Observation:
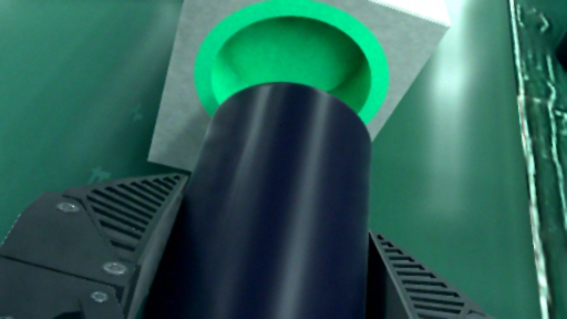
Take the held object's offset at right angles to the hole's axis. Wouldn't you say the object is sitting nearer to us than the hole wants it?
No

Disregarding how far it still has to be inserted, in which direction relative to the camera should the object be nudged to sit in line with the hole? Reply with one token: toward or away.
toward

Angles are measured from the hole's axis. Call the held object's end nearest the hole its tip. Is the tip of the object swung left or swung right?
It's swung right.

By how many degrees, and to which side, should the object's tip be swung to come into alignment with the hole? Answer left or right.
6 degrees, left

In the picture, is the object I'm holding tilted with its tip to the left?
No

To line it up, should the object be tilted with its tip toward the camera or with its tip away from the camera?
Tilt it 2° with its tip toward the camera.

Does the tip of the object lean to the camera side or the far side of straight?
It leans to the far side, by 2°.
